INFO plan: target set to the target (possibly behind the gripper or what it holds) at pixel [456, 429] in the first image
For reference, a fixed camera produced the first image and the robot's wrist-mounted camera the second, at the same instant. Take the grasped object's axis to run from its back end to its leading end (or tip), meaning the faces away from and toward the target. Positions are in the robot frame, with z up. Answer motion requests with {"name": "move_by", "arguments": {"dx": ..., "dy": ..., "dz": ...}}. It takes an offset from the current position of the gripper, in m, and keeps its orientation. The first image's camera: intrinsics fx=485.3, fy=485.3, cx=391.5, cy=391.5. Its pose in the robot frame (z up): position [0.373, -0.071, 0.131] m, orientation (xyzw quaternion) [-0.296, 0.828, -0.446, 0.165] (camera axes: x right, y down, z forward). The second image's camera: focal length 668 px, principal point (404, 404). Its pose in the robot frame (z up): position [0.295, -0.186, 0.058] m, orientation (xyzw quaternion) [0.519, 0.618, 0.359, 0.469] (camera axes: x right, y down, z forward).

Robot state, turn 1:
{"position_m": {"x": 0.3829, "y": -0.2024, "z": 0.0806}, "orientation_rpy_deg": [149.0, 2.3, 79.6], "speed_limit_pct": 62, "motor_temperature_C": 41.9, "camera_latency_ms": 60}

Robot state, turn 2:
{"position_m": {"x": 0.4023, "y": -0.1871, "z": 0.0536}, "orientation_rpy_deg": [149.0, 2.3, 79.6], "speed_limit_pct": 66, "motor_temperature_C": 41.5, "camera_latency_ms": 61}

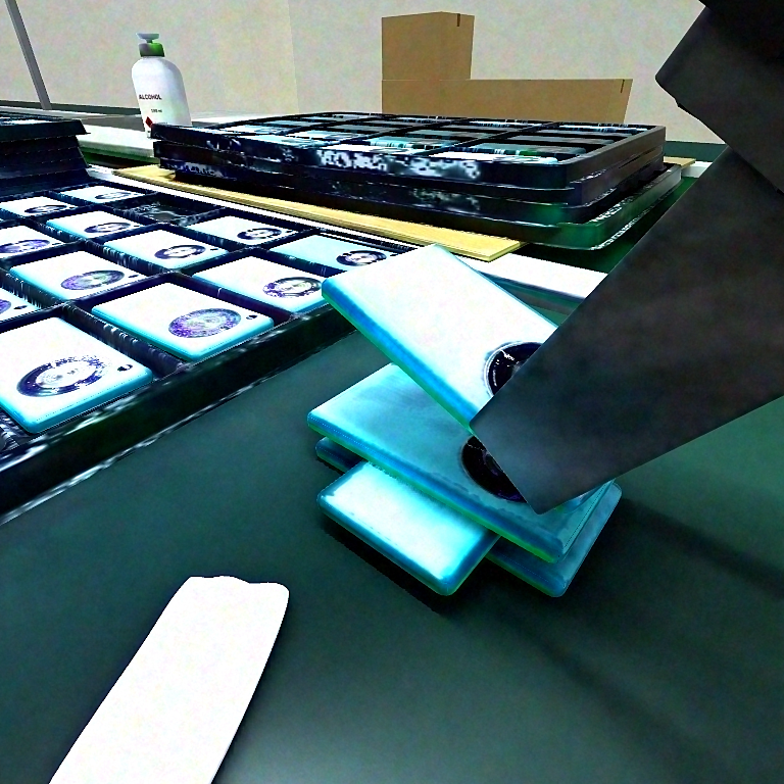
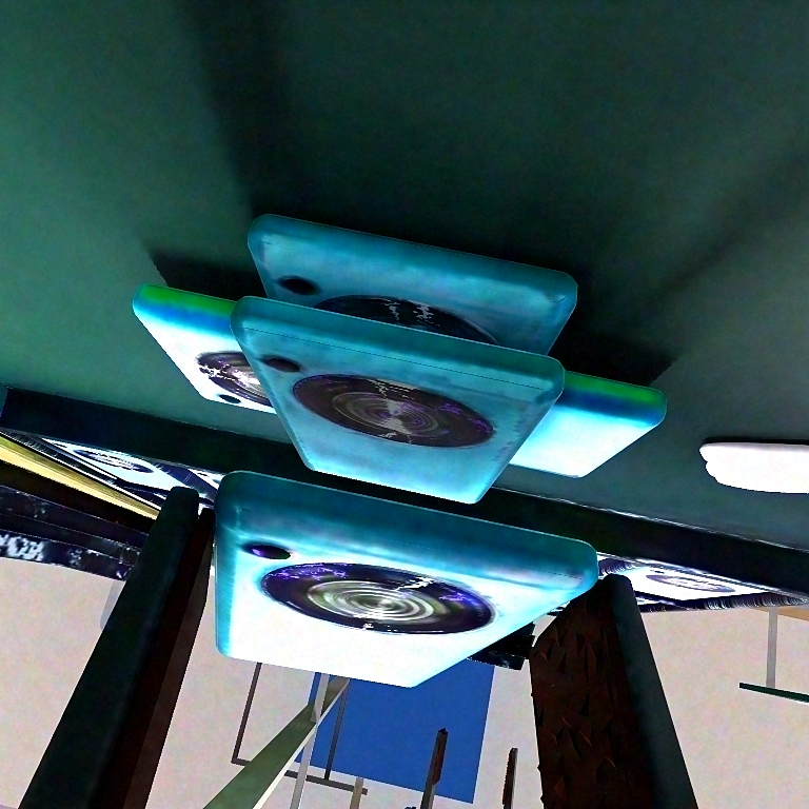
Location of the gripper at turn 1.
{"x": 0.3829, "y": -0.2024, "z": 0.0806}
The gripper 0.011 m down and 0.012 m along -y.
{"name": "move_by", "arguments": {"dx": 0.0000, "dy": -0.0120, "dz": -0.0110}}
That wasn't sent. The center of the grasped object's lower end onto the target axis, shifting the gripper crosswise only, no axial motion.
{"name": "move_by", "arguments": {"dx": 0.0076, "dy": -0.0005, "dz": 0.0000}}
